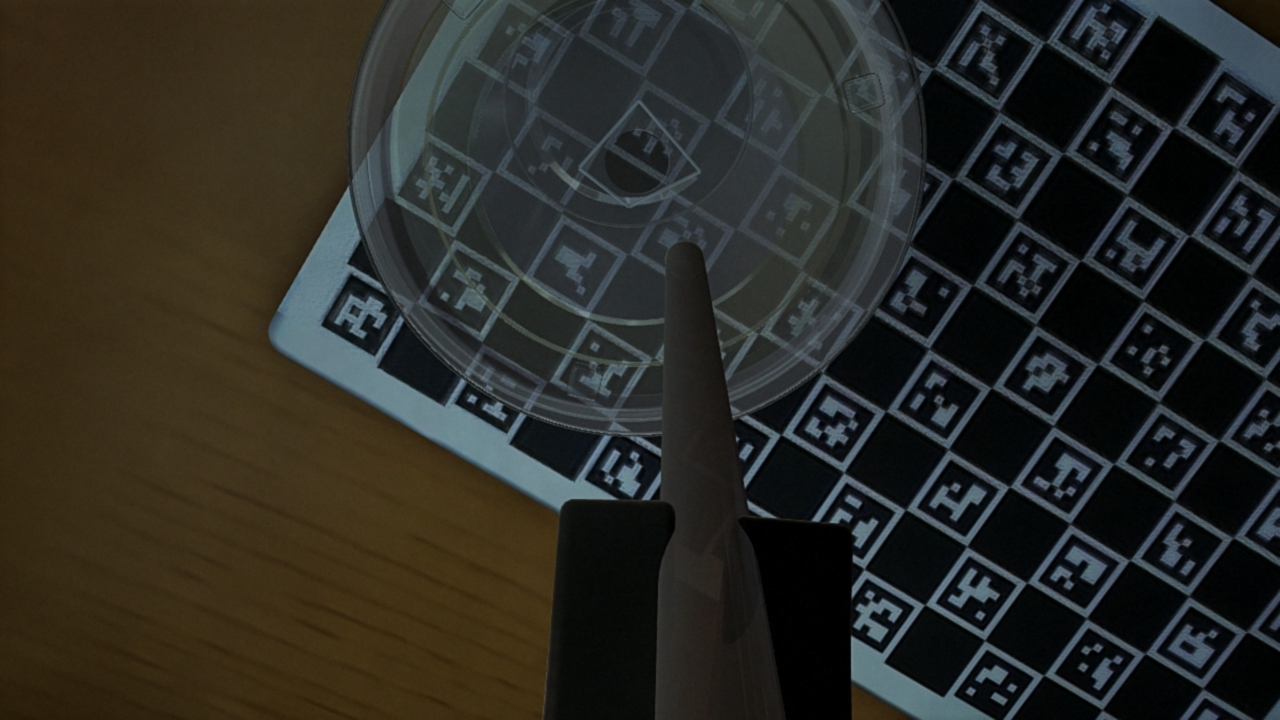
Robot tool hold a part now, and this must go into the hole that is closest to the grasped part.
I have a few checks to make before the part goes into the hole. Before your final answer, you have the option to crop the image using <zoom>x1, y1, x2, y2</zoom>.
<zoom>460, 0, 840, 380</zoom>
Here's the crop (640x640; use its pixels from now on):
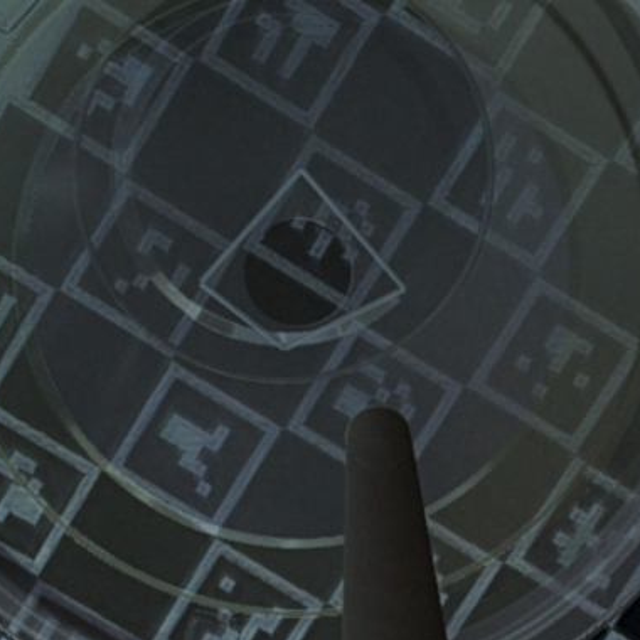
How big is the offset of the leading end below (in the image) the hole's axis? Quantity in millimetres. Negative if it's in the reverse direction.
+11.3
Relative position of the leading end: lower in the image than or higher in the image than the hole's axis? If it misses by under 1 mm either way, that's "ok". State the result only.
Lower
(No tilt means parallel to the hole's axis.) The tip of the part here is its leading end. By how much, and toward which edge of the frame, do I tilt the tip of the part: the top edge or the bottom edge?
4° toward the top edge
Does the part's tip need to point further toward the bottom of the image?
No
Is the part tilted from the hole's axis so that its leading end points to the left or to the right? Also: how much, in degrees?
Right, 1°
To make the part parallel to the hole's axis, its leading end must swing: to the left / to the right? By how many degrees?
Left, 1°
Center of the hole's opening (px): (308, 263)
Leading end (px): (378, 438)
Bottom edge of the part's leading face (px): (378, 471)
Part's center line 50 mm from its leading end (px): (385, 525)
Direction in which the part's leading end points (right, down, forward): [0.02, -0.19, 0.98]
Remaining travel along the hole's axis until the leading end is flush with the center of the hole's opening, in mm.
Unclear from nearly end-on: about 22 to 50 mm. A side view would help.
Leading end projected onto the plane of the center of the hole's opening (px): (371, 371)
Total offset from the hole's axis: 13.1 mm
